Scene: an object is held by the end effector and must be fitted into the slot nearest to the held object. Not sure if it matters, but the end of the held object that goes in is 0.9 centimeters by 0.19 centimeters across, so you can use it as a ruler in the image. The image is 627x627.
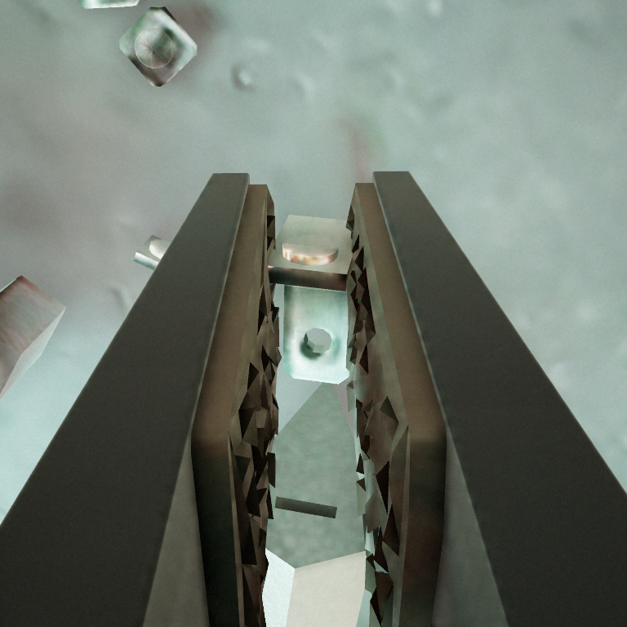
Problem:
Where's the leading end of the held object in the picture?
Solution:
[317, 377]
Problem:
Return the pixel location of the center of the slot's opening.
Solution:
[305, 507]
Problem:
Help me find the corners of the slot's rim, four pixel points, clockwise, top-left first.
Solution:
[276, 496], [337, 507], [335, 518], [273, 507]
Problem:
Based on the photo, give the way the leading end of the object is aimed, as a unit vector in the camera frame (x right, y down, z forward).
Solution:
[-0.04, 0.88, 0.48]
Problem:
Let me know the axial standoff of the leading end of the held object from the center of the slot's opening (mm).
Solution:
25.9 mm
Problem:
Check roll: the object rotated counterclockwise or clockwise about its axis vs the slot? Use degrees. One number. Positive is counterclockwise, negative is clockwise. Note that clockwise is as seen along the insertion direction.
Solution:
-3.1
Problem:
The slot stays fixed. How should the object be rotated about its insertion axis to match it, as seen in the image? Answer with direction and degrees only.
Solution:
counterclockwise 3.1 degrees
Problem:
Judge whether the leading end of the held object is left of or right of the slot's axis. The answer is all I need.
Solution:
left
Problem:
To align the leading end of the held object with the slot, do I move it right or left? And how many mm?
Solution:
right, 1.2 mm
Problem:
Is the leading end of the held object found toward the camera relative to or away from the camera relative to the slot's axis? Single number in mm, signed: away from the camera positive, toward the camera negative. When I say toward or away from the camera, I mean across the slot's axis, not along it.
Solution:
-3.3
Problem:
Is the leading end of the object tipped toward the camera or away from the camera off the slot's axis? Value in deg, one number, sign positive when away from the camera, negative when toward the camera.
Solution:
+1.5
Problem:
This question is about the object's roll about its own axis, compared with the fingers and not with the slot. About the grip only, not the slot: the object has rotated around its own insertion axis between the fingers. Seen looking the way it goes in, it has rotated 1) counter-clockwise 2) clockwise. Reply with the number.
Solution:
2
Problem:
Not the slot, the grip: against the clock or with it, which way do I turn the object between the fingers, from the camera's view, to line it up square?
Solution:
against
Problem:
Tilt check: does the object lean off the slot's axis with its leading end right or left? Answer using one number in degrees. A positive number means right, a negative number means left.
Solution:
+4.8
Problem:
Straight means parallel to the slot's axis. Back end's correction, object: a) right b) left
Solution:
a
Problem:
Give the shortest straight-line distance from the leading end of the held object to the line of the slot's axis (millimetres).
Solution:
3.5 mm
